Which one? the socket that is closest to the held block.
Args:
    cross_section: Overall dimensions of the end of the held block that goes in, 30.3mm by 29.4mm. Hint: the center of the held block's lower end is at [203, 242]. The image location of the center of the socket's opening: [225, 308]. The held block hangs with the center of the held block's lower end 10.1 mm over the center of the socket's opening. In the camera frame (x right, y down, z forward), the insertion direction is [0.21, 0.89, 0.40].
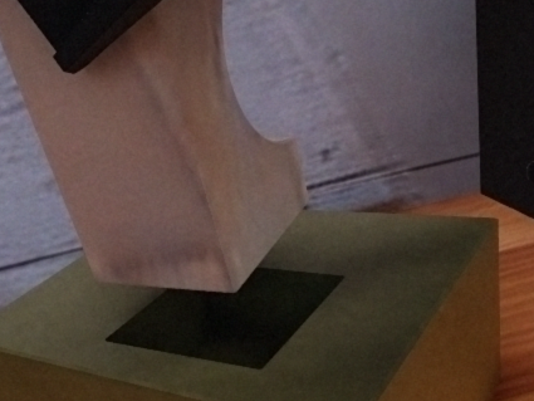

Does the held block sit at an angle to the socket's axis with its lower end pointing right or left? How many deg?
6° right
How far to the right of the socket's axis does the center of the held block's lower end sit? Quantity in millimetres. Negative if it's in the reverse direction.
-1.7
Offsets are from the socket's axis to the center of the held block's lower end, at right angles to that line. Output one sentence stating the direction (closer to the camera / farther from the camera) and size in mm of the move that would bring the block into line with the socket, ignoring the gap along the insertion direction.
Move it 7.5 mm closer to the camera.
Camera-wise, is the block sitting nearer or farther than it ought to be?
farther
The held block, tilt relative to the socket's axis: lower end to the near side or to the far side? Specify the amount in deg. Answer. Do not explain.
6° to the far side
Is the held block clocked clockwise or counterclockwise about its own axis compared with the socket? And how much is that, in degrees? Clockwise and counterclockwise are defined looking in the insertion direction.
1° counterclockwise
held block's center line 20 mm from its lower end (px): [172, 143]
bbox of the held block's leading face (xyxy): [96, 201, 310, 297]
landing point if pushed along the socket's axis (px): [213, 291]
